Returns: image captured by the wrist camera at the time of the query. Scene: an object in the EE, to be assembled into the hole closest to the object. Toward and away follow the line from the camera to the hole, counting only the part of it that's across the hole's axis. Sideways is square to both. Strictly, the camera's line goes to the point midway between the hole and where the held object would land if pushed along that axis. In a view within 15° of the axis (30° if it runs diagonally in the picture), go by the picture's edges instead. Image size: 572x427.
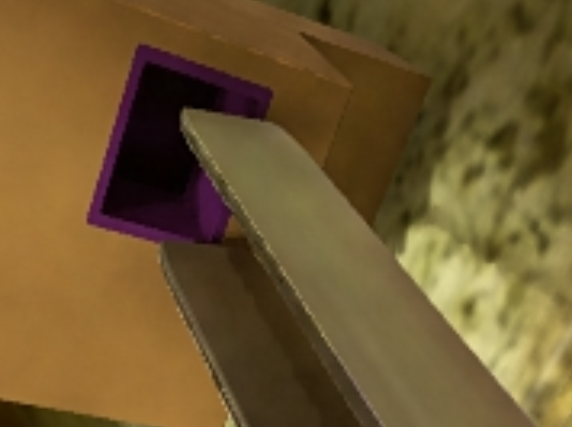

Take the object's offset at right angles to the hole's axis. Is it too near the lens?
No
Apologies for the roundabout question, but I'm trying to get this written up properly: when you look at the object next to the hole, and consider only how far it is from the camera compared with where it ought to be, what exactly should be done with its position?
Move it closer to the camera
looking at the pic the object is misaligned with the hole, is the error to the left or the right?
to the right
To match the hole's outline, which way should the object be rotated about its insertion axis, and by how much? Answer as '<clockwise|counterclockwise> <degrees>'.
clockwise 8
